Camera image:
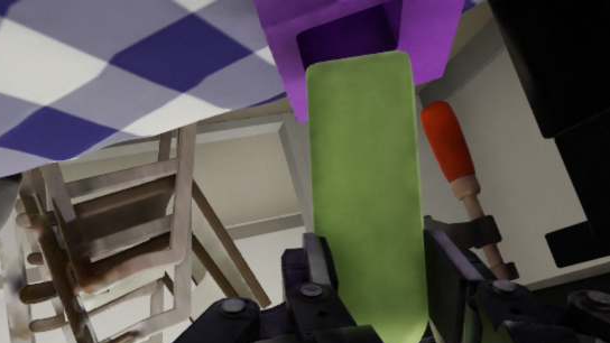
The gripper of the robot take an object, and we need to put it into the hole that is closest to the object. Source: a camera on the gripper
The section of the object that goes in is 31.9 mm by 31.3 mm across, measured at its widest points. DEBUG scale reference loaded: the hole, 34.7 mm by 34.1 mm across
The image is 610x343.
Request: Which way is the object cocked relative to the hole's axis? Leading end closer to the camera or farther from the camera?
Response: Closer
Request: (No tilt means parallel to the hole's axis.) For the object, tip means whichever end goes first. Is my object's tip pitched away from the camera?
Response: No.
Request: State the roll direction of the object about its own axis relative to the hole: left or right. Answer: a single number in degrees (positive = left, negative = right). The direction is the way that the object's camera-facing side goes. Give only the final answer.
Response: 9
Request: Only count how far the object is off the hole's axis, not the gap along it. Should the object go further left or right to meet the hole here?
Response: left
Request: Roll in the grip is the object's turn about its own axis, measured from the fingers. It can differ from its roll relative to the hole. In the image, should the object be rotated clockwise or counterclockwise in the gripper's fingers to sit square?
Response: clockwise
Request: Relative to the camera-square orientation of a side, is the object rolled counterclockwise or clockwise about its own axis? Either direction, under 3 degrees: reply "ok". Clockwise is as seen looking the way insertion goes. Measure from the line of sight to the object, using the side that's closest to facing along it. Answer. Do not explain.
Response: Counterclockwise
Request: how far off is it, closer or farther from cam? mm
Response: closer, 1.8 mm
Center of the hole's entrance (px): (350, 42)
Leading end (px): (361, 69)
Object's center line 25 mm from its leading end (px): (366, 144)
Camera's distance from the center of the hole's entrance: 19.0 cm
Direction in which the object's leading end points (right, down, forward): [-0.04, -1.00, 0.09]
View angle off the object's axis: 72 degrees
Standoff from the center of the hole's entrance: 11.7 mm
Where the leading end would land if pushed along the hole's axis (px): (351, 39)
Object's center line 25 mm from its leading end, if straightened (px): (384, 137)
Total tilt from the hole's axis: 16 degrees
